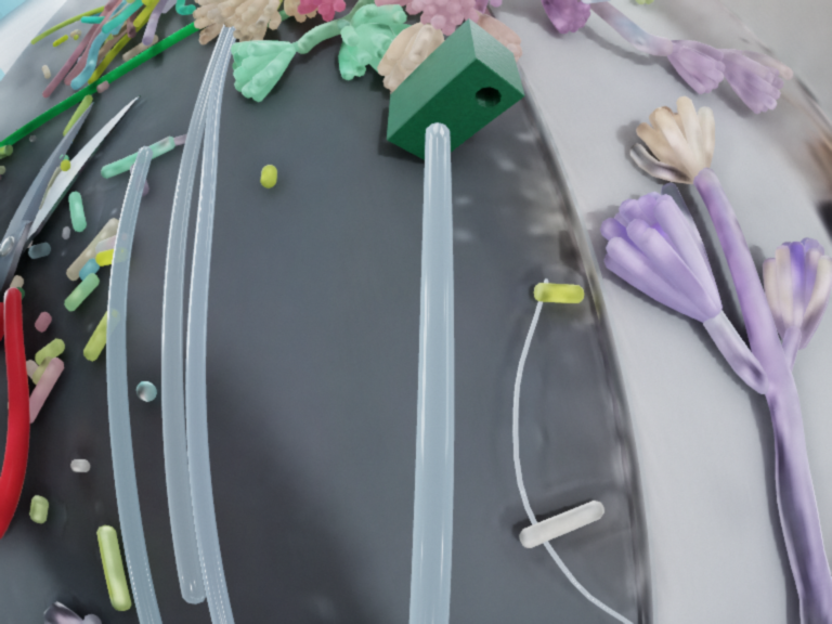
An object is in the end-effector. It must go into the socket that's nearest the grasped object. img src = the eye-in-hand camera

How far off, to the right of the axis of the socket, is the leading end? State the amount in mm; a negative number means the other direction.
-15.5
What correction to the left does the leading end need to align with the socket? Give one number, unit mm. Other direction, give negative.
-15.5
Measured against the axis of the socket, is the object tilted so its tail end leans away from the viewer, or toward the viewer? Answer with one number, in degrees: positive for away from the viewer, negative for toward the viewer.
-4
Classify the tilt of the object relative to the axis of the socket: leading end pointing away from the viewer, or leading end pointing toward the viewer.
Away
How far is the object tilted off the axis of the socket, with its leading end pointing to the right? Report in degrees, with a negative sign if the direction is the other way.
0
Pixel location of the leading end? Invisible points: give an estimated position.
x=437, y=127
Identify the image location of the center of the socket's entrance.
x=488, y=97
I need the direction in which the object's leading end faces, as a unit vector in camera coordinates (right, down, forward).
[0.03, -0.89, 0.45]
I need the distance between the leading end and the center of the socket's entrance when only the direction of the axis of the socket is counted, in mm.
13.1 mm
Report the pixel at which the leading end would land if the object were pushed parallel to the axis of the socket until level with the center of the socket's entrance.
x=436, y=99
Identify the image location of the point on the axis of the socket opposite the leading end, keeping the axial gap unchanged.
x=492, y=125
